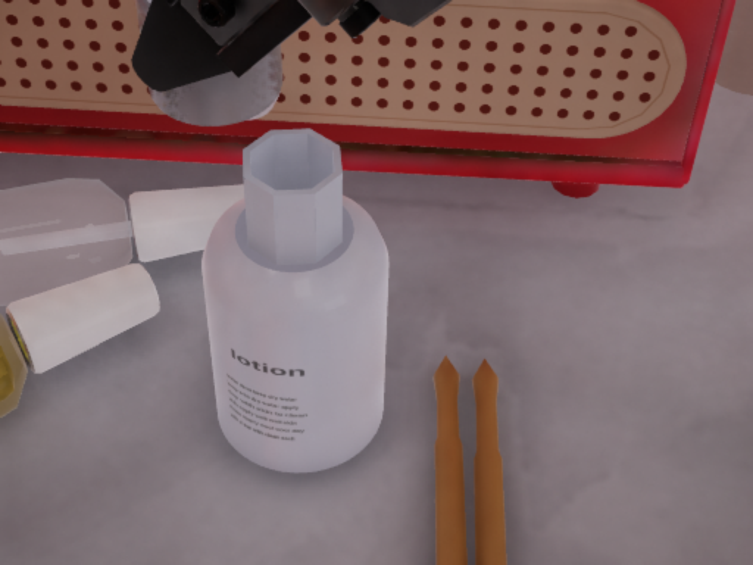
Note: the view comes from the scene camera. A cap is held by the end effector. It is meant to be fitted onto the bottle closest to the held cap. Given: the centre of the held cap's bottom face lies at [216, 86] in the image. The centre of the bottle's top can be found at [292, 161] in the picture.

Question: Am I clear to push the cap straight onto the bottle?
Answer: Not yet. Shift the cap 1.34 cm right and 0.73 cm towards the camera. Then guide it straight on.
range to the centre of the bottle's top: 25.7 cm
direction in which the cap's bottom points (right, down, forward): [0.00, 0.69, 0.73]
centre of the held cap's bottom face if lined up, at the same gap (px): [290, 107]
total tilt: 1 degree
